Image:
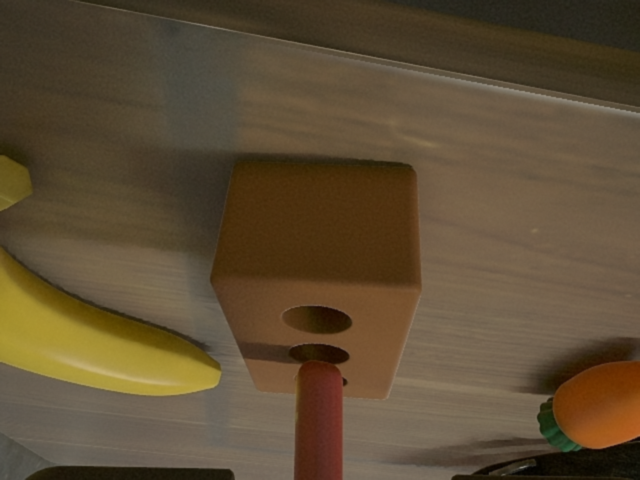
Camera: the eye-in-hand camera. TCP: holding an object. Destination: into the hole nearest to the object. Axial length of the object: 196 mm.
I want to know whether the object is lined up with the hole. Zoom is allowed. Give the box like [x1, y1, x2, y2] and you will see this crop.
[200, 270, 410, 480]
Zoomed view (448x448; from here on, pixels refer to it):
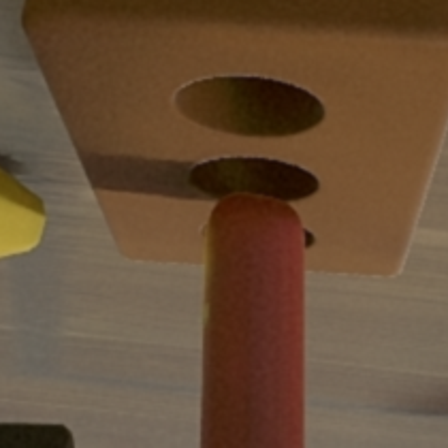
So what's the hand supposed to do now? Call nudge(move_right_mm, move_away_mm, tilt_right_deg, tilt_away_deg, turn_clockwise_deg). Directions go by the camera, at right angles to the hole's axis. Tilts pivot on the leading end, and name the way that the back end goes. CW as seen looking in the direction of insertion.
nudge(-0.5, -2.1, 1, 3, 0)
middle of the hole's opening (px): (253,181)
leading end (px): (254,200)
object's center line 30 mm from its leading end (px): (235,404)
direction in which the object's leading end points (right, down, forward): [0.09, -0.80, 0.59]
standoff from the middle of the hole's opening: 2.3 mm
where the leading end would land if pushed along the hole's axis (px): (255,185)
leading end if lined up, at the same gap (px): (252,195)
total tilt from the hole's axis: 4°
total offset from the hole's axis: 2.1 mm
